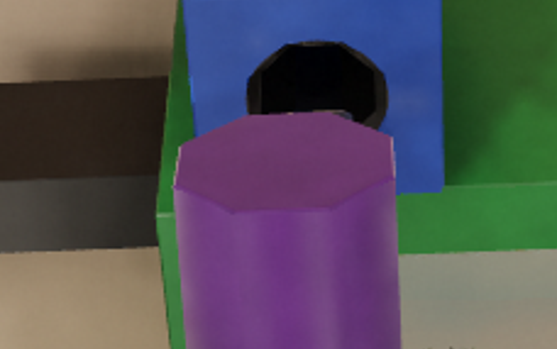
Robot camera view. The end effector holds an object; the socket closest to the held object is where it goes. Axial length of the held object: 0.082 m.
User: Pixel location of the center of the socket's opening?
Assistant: (317, 99)
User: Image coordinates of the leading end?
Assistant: (317, 135)
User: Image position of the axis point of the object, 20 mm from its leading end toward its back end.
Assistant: (315, 222)
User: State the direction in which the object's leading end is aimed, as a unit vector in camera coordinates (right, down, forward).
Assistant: [0.00, -0.34, 0.94]
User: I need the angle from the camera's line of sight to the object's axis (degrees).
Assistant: 26
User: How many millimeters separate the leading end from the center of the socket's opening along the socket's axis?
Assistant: 4.5 mm
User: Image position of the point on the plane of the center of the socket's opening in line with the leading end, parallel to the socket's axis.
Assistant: (316, 111)
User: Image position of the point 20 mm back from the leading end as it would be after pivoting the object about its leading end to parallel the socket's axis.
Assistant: (318, 253)
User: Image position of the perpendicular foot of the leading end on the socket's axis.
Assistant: (317, 123)
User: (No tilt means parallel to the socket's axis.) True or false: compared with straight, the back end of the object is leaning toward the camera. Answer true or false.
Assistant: true
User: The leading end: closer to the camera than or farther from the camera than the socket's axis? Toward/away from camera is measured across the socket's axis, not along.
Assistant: Farther
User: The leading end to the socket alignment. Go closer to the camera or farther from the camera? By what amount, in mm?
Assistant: 1.6 mm closer
